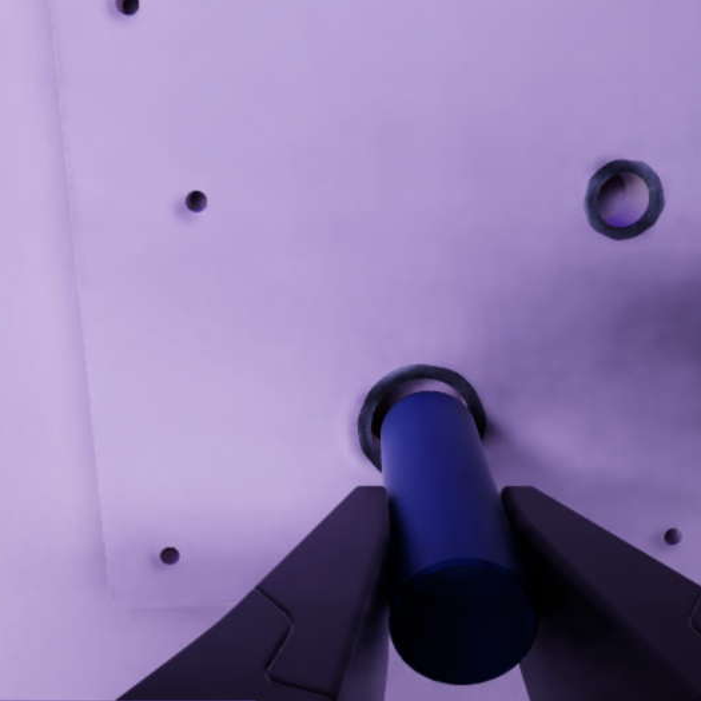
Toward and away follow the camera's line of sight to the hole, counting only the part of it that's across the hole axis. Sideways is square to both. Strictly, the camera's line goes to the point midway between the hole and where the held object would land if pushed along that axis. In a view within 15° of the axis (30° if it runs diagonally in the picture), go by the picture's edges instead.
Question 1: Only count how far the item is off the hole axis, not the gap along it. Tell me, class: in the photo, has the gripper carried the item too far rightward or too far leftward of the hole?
It has carried it too far rightward.
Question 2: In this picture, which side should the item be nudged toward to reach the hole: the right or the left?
It should be nudged toward the left.
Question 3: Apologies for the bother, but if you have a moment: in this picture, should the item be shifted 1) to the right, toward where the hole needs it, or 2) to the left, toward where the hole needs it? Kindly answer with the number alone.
2
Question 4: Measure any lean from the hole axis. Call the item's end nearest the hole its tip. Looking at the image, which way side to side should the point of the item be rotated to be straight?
Left
